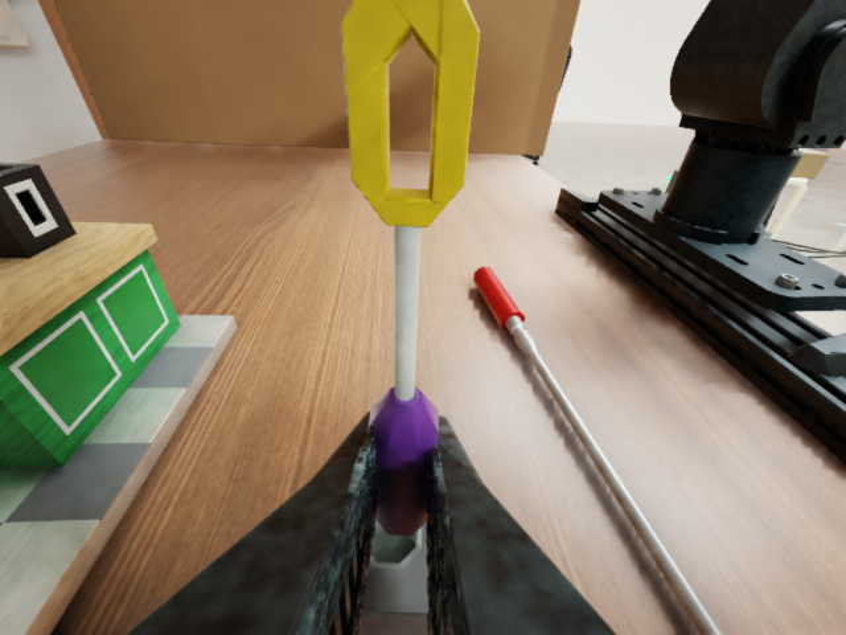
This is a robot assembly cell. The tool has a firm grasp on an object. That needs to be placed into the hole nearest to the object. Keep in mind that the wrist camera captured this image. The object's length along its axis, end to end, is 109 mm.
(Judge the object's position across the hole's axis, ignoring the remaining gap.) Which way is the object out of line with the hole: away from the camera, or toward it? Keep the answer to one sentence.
It is out of line toward the camera.
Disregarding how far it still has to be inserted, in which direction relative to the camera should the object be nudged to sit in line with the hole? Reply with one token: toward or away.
away
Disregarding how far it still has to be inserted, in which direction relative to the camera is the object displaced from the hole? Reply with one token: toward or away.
toward
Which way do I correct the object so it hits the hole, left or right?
left
